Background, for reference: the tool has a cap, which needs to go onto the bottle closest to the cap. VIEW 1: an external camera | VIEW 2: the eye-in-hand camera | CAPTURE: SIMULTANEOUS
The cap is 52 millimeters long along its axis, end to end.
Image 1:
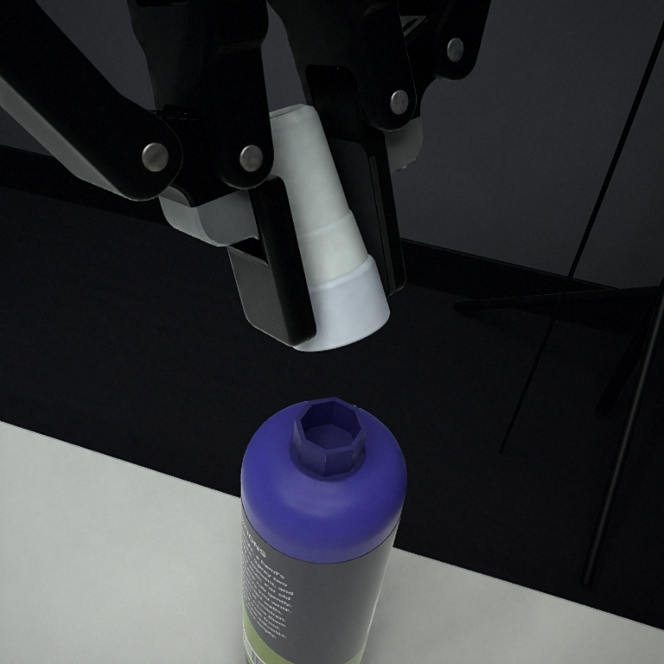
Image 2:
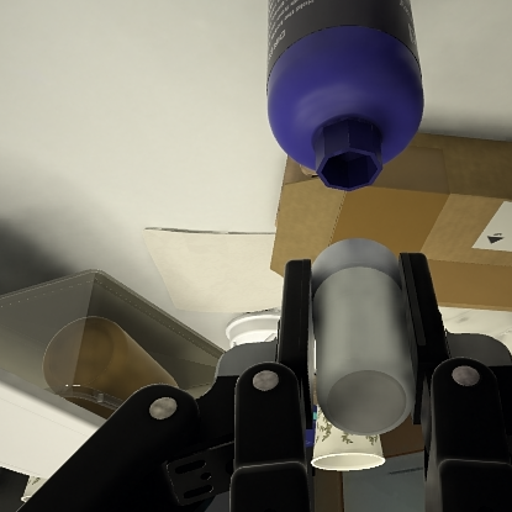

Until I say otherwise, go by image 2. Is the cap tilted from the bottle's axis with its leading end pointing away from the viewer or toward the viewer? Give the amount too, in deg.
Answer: away, 34 deg

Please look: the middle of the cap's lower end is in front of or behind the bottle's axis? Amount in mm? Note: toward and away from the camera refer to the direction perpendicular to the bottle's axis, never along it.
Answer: in front, 1 mm
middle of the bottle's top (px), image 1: x=331, y=424
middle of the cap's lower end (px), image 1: x=339, y=328
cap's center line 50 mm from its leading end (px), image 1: x=273, y=121
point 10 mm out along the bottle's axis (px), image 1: x=333, y=402
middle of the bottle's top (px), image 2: x=349, y=170
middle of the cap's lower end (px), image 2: x=355, y=280
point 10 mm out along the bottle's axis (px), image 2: x=351, y=197
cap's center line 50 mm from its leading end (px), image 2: x=366, y=398
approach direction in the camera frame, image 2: [-0.02, -0.88, 0.47]
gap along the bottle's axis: 38 mm
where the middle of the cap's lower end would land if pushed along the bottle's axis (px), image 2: x=348, y=169
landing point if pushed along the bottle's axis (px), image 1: x=328, y=423

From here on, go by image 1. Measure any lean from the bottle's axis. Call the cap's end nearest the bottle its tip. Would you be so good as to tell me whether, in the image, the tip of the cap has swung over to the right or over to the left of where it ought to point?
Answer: It has swung 23° over to the right.

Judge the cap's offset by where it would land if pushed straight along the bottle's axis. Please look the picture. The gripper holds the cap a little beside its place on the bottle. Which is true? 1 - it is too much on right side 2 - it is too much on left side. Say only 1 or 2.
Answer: 2

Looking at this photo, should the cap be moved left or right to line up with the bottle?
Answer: It should be moved right.
